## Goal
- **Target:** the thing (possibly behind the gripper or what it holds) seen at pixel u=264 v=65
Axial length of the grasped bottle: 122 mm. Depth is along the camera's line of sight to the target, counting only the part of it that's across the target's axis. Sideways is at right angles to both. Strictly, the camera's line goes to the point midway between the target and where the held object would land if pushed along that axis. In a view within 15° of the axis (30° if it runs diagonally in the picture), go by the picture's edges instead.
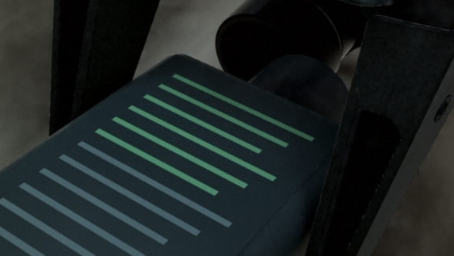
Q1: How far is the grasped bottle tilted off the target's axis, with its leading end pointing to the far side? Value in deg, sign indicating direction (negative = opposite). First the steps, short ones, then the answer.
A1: Leading end at [306, 102]
50 mm back along its center line: [204, 198]
If it were straight, that would be at [208, 224]
The difference has a component of 14.1 px to the near side
At about 1.91 px/mm, that's 14.1 / 1.91 = 7.4 mm
Its tail end leans asin(7.4 / 50) = 9° that way, so its leading end points to the far side
Answer: 9

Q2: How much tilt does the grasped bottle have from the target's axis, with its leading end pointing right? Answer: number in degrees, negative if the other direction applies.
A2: 6

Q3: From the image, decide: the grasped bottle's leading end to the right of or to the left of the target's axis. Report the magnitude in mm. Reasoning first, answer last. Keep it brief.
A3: Leading end at [306, 102], target at [264, 65]
Gap along the axis ≈ 5.2 mm
Pushed straight in, it lands at [315, 91]
Its miss has a component of 55.4 px right
Scale that way ≈ 3.39 px/mm
Offset = 55.4 / 3.39 = 16.3 mm
Answer: 16.3 mm right

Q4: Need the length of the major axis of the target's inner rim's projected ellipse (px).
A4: 106

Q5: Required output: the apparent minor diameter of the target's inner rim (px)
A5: 67

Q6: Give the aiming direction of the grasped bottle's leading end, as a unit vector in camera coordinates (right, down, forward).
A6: [0.56, -0.47, 0.68]
